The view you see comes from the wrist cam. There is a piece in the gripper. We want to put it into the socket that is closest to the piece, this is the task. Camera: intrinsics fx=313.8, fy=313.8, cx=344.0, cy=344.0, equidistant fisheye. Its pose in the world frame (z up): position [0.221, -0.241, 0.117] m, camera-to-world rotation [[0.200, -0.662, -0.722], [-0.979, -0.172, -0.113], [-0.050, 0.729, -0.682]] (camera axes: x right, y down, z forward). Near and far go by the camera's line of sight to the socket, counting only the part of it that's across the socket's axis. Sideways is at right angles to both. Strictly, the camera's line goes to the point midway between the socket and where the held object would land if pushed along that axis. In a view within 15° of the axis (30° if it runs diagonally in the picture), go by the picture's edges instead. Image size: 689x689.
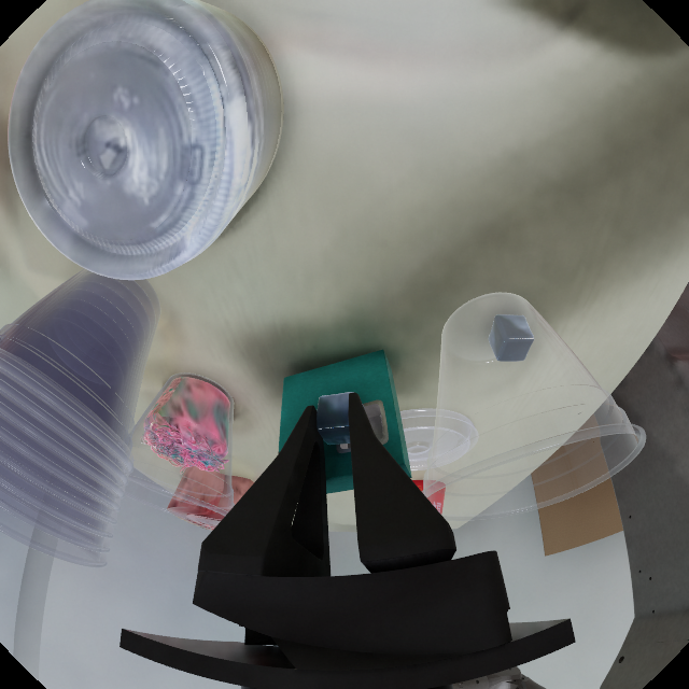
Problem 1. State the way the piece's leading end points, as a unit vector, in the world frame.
[-0.87, -0.49, -0.05]
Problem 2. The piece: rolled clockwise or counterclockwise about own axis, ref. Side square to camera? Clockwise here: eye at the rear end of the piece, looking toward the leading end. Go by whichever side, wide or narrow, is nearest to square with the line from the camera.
clockwise
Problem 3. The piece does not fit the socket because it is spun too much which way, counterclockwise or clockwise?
clockwise
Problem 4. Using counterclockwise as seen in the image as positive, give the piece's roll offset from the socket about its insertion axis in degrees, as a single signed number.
-8
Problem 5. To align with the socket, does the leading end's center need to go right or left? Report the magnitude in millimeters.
5 mm right
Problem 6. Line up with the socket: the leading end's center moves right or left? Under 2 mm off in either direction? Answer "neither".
right
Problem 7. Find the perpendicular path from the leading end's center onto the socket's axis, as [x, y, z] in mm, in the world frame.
[2.9, -4.8, -1.3]
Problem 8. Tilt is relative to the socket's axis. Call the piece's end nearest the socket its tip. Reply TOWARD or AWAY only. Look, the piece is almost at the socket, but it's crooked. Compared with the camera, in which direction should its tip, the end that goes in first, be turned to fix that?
TOWARD
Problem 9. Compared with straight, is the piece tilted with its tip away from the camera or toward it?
It's tilted with its tip away from the camera.
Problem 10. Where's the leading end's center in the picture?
(347, 427)
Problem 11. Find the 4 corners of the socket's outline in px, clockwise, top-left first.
(338, 412), (379, 402), (385, 440), (340, 450)
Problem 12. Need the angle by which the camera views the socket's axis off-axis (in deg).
33
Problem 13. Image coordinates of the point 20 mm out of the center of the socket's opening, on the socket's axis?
(346, 404)
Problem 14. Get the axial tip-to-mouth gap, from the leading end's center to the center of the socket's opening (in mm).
3
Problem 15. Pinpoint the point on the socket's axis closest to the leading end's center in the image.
(358, 423)
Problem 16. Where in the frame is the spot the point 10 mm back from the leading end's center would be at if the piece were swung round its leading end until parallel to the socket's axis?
(339, 417)
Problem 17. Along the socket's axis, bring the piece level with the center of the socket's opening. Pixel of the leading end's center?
(349, 429)
